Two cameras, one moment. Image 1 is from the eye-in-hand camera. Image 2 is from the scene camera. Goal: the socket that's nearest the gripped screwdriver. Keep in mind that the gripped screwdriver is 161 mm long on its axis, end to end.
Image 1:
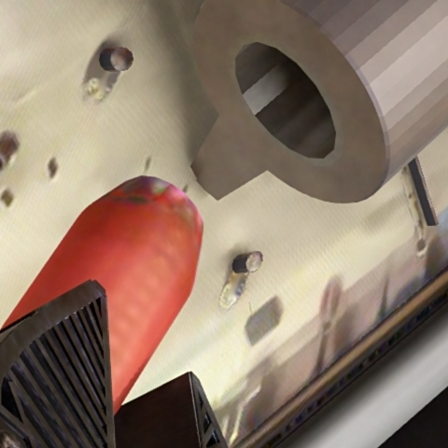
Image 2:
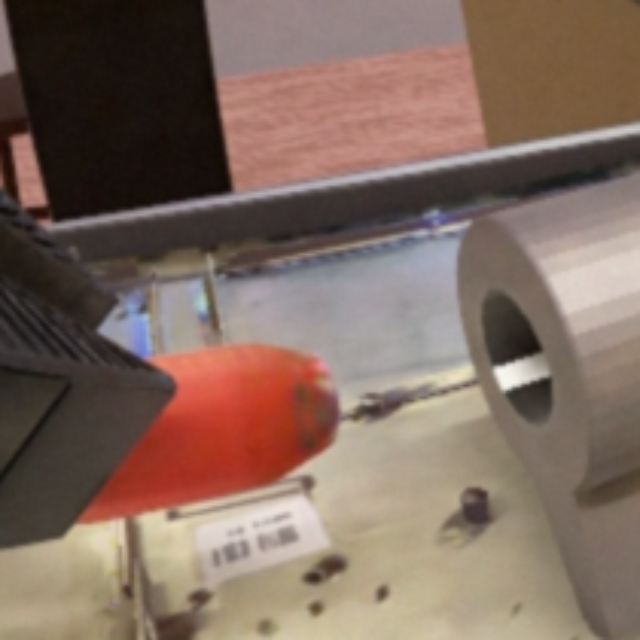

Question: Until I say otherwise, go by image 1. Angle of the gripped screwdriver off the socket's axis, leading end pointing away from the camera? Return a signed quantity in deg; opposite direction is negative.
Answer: +5
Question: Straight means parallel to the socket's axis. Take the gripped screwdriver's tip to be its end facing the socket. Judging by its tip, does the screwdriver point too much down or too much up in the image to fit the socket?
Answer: up
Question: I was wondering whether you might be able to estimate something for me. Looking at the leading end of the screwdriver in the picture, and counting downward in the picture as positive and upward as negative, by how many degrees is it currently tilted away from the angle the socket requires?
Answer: -14°
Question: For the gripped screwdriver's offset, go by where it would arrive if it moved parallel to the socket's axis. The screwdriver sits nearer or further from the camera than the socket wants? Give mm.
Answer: Nearer, 3.6 mm.
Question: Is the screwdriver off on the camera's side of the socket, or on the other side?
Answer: the camera's side
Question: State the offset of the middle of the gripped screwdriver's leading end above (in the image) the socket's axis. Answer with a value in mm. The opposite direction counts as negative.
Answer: +0.2
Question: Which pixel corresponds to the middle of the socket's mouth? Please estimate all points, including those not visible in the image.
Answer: (284, 102)
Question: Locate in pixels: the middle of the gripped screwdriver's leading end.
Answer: (170, 199)
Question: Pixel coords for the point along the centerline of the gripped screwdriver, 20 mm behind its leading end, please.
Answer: (110, 289)
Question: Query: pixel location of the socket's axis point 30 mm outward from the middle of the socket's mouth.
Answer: (167, 203)
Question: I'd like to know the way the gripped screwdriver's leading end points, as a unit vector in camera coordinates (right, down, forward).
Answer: [0.53, -0.80, 0.27]
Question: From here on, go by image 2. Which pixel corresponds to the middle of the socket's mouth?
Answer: (515, 359)
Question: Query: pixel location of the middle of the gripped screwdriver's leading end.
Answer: (325, 393)
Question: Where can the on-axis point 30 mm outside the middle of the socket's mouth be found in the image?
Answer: (335, 415)
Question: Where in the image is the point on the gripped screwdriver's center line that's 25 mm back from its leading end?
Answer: (166, 429)
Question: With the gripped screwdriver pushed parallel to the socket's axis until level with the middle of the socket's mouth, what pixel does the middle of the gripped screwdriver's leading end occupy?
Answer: (509, 337)
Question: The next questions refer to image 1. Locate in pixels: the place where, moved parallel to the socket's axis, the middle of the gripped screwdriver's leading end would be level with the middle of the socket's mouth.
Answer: (291, 94)
